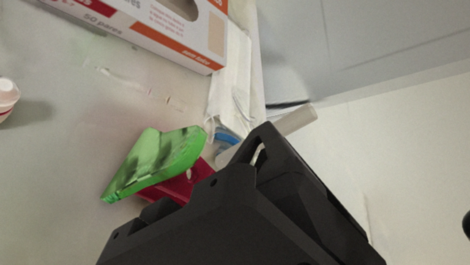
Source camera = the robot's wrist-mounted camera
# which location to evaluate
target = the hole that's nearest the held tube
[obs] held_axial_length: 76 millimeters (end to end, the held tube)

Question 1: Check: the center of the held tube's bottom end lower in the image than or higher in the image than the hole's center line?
Higher
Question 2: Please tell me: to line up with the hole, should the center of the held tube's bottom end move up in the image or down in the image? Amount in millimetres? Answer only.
Down, 3 mm
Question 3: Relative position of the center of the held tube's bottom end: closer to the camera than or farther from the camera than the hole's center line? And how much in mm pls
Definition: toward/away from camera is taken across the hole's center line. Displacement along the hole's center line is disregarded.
Closer, 10 mm
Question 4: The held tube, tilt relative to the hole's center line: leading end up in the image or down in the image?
Down
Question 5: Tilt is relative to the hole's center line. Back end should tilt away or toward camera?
toward
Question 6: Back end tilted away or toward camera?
away
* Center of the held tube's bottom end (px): (217, 164)
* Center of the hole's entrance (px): (192, 172)
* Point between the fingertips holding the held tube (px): (267, 133)
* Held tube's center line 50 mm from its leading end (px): (275, 131)
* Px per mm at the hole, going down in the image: 1.2
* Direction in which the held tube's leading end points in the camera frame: [-0.75, 0.46, 0.48]
